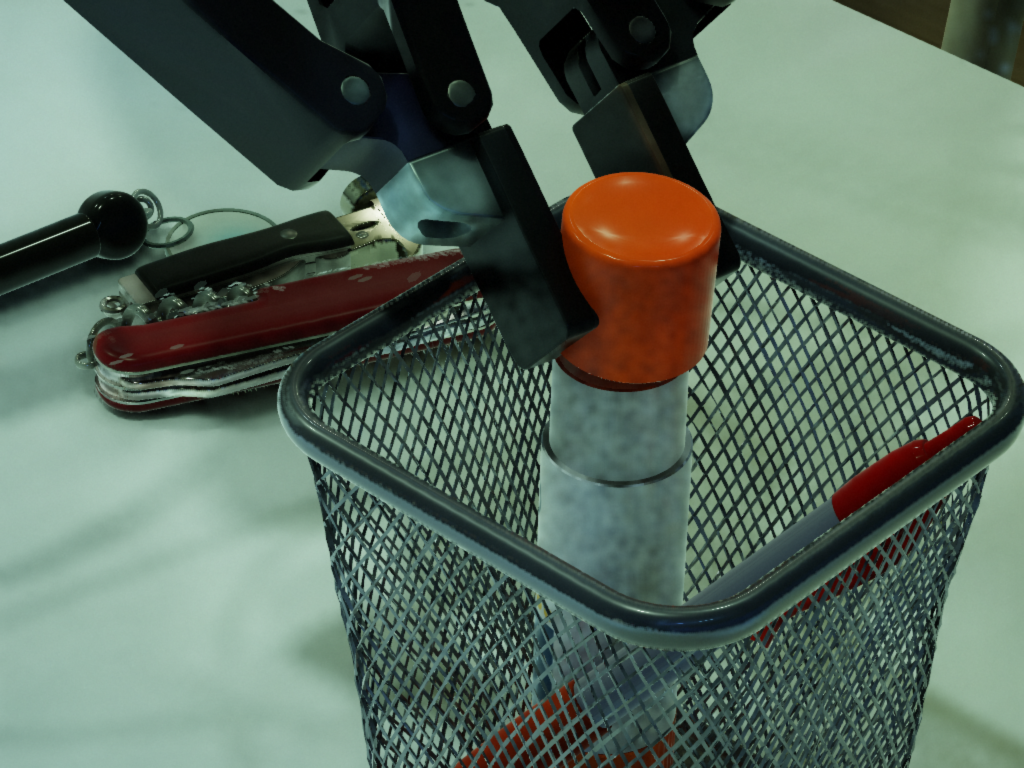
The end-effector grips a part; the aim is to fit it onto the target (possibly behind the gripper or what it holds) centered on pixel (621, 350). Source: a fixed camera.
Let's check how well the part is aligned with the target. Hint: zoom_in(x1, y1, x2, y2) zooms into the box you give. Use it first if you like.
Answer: zoom_in(430, 170, 770, 510)
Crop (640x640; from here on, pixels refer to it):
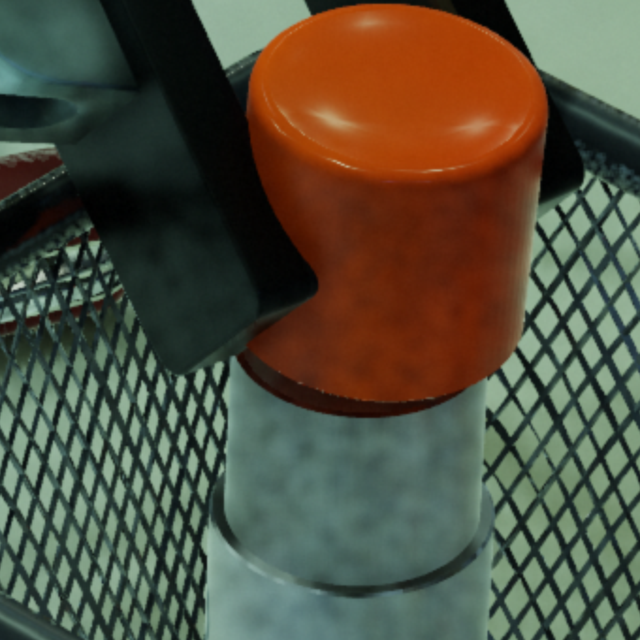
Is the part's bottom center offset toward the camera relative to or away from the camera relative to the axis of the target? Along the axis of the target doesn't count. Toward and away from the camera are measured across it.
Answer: Toward
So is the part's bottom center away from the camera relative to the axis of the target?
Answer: No
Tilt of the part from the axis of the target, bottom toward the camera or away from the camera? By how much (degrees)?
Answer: Away, 3°
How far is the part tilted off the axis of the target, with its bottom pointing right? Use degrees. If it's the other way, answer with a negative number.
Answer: -3
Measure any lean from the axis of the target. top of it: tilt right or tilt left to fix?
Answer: left
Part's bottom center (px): (374, 309)
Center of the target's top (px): (360, 340)
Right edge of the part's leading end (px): (523, 322)
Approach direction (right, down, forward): [-0.02, 0.81, 0.59]
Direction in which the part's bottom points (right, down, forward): [-0.07, 0.78, 0.63]
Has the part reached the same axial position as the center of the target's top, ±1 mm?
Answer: No
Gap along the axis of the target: 4.4 mm
